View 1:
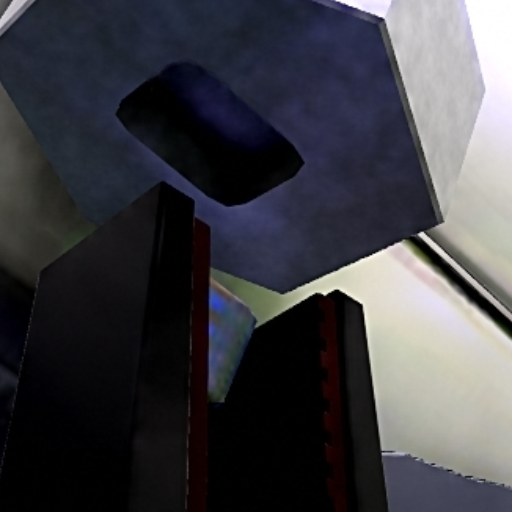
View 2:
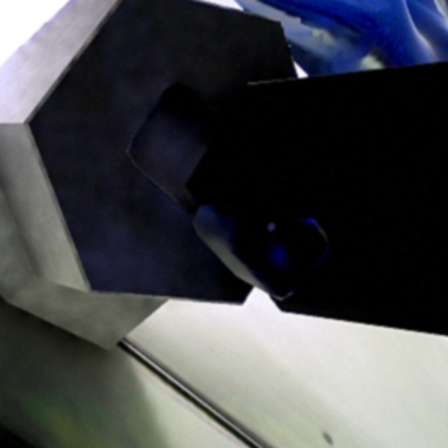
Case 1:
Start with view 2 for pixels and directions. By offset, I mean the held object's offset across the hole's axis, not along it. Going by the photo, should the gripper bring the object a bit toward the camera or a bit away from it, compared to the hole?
A bit toward the camera, 3.4 mm.
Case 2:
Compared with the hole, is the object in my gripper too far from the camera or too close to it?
It's too far from the camera.
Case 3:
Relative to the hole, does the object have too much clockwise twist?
Yes.
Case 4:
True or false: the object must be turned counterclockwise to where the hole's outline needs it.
True
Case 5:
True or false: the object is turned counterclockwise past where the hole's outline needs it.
False
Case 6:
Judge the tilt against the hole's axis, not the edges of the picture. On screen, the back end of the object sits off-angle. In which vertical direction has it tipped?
Down
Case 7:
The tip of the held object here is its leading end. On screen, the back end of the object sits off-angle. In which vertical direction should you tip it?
Up
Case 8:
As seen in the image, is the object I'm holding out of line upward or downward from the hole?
downward
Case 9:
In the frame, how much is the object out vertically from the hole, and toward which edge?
11.7 mm, toward the bottom edge
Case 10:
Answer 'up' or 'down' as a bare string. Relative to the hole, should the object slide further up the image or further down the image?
up
